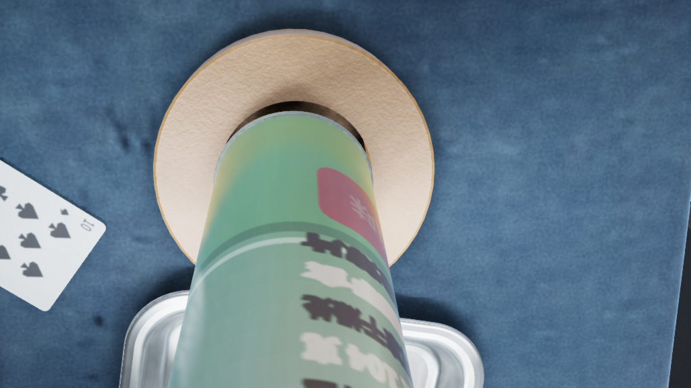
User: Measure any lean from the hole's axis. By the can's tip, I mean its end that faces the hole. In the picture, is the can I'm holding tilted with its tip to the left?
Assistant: No
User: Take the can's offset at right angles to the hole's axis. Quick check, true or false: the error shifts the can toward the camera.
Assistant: True
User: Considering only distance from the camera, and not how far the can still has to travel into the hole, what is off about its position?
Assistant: It is too close to the camera
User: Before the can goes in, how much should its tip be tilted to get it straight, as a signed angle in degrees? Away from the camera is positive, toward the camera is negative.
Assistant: +10°
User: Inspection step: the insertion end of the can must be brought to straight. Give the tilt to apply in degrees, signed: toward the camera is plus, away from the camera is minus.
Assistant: -10°
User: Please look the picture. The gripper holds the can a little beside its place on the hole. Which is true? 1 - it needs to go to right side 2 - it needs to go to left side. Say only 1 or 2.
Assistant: 1
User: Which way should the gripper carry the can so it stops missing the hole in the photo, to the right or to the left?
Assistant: It should carry it to the right.
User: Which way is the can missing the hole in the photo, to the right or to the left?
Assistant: It's missing it to the left.
